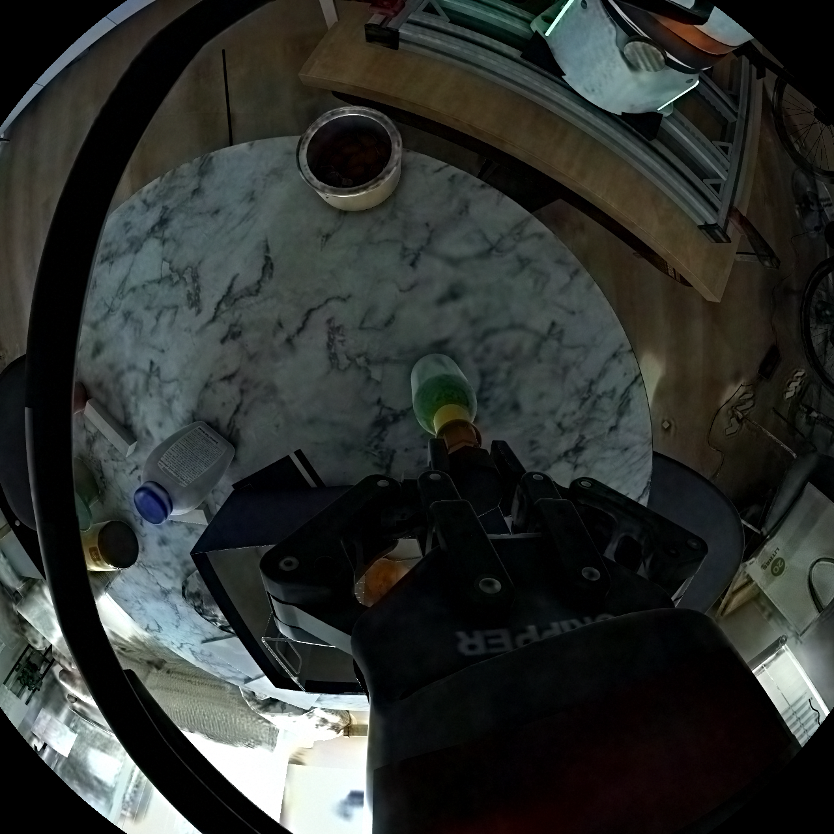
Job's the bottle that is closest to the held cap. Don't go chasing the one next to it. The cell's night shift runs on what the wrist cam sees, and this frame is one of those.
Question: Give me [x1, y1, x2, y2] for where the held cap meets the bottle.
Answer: [400, 400, 530, 530]
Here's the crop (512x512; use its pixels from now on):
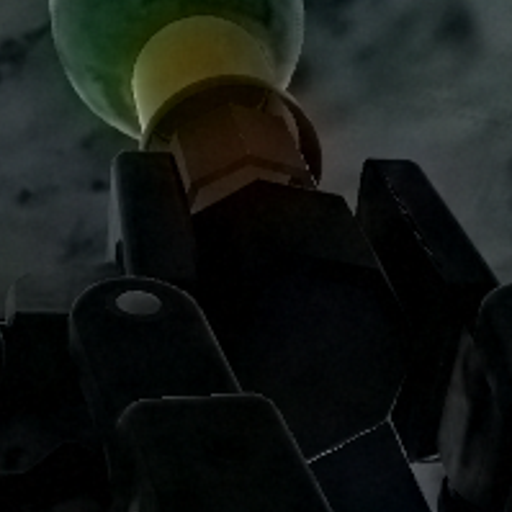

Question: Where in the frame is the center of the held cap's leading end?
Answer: (266, 274)

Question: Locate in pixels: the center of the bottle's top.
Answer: (252, 229)

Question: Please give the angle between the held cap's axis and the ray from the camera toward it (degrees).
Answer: 30

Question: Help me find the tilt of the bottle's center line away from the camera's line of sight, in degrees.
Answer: 29

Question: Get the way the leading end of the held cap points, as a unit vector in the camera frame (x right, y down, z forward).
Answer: [-0.04, -0.34, 0.94]

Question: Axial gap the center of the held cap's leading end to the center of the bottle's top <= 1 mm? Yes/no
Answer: no

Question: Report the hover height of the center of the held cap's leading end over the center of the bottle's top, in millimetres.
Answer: 19.2

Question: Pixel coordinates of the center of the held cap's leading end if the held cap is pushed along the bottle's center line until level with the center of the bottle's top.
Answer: (242, 203)

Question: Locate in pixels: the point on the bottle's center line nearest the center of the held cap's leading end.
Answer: (276, 301)

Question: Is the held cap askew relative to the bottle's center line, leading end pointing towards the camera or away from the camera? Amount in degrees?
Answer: 1° away

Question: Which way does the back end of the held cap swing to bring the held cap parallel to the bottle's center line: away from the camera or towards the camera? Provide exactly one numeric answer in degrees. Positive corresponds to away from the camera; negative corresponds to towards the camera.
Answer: +1

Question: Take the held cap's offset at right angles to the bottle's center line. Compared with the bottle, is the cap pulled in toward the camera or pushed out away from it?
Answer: Pulled in

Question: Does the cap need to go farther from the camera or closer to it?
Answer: Farther from the camera, by 4.2 mm.
